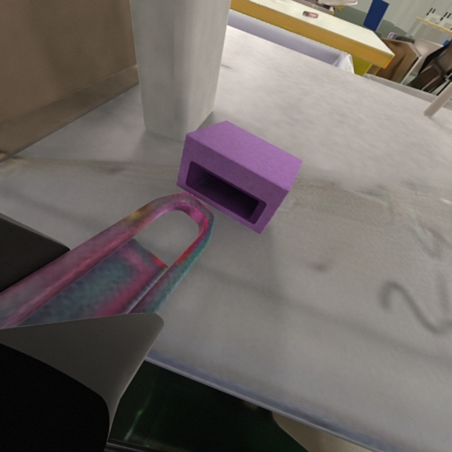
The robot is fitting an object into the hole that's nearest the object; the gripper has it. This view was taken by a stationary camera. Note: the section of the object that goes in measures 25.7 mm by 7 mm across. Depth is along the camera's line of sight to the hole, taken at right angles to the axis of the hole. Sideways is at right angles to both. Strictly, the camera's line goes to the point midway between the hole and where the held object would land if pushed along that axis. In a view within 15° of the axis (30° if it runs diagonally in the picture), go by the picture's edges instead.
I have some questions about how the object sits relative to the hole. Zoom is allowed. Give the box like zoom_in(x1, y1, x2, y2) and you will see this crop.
zoom_in(60, 110, 330, 380)
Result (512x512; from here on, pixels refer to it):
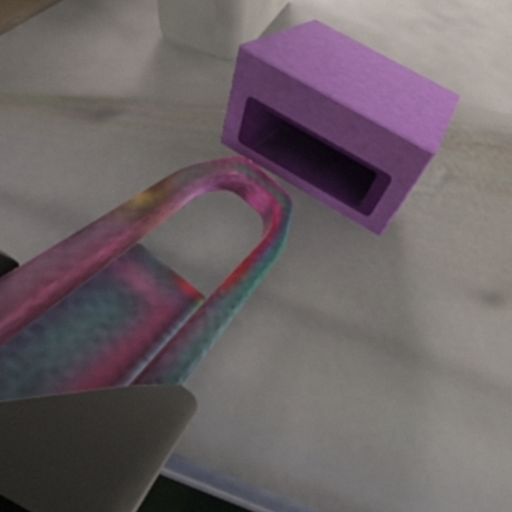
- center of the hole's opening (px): (309, 157)
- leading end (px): (263, 184)
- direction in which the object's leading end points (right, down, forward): [0.41, -0.53, 0.75]
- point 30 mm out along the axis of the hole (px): (228, 237)
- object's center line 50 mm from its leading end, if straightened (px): (76, 355)
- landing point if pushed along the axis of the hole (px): (265, 182)
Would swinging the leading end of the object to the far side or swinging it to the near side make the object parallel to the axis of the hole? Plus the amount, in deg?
0 degrees
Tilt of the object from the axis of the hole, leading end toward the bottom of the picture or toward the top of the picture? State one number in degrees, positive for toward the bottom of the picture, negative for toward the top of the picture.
0
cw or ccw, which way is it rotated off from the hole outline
cw
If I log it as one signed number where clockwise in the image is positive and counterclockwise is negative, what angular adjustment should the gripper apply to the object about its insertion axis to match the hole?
-13°
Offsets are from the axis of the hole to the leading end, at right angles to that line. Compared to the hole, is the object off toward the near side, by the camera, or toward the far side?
Toward the far side, 14.1 mm.
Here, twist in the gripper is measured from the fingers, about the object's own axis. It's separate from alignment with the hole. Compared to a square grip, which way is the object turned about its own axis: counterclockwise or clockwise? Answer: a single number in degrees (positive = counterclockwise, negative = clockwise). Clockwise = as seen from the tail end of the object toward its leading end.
-15
